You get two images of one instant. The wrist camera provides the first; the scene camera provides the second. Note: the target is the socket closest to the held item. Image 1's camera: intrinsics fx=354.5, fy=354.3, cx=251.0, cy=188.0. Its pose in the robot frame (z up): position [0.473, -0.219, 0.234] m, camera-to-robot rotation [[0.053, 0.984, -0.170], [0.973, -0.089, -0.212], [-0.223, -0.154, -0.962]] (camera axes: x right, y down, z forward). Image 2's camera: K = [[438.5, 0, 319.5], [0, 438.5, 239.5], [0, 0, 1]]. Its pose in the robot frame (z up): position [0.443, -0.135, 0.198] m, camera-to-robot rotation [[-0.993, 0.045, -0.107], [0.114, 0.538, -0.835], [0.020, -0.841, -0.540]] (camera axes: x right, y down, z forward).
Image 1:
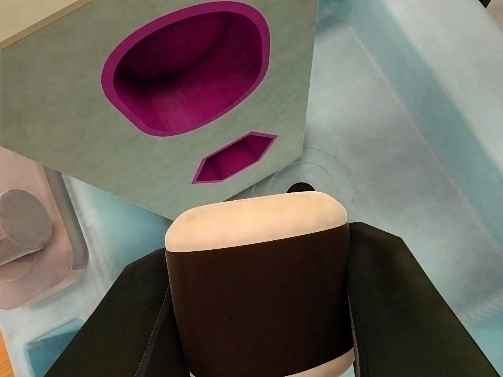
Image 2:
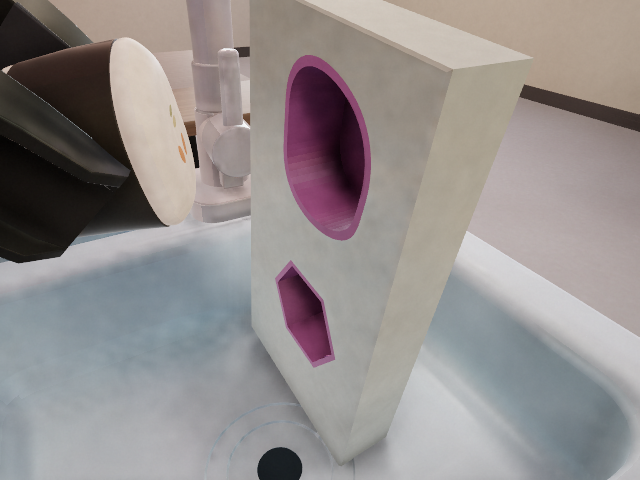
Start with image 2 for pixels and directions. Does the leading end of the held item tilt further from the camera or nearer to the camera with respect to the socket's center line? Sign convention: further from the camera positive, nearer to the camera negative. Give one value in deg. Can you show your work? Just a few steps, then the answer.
If it were straight, the held item would be seen about 76° from end-on
It's seen about 100° from end-on
Its tail end leans 100 - 76 = 24° further from the camera, so its leading end points nearer to the camera
Answer: -24
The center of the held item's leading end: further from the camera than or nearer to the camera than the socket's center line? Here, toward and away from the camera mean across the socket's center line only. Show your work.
Image 2: leading end at (179,132), socket at (319,152)
Image 1: leading end at (250,197), socket at (195,79)
Let g be the gap along the axis, d the offset away from image 2's camera, and s the offset downward in image 2
s ≈ -11.2 mm
In image 2 it looks 30.0 mm out along the axis: 0.86 g + 0.51 d + 0.03 s = 30.0
In image 1 it looks -2.0 mm across the axis (right is positive): -0.88 d + 0.47 s = -2.0
Solving: g = 37.5 mm, d = -3.7 mm
Answer: nearer
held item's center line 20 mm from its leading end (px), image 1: (264,296)
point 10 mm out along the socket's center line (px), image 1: (212,110)
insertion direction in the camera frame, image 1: [-0.48, -0.84, 0.25]
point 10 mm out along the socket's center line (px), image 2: (288,159)
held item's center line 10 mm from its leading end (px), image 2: (134,140)
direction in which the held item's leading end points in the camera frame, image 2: [0.98, -0.20, 0.07]
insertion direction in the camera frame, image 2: [0.84, -0.28, 0.46]
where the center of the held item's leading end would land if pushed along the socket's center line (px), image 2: (318,109)
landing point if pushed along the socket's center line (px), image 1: (173,58)
